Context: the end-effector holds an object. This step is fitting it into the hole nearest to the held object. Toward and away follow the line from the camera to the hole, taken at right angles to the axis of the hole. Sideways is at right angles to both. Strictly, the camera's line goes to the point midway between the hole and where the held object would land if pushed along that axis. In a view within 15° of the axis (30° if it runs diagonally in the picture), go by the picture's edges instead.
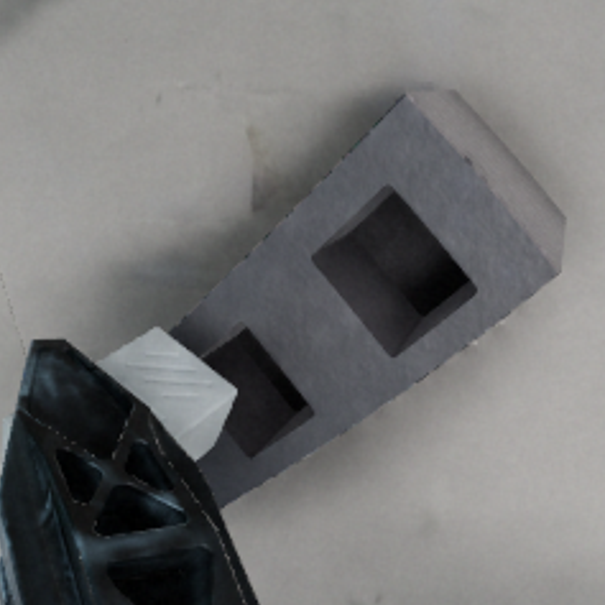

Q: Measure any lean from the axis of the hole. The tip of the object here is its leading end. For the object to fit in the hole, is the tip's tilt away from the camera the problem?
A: No
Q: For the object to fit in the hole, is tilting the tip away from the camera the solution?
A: Yes
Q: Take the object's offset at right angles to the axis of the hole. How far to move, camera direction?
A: 6.8 mm toward the camera.
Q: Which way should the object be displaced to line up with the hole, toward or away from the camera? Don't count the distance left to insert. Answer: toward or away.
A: toward
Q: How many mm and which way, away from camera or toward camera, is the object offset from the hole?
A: 6.8 mm away from the camera.
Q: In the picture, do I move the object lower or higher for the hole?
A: Move it lower in the picture.
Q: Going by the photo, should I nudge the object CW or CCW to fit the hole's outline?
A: Nudge it 20° CW.
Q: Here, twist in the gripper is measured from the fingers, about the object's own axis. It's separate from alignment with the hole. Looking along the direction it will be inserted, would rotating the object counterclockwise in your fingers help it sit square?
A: No
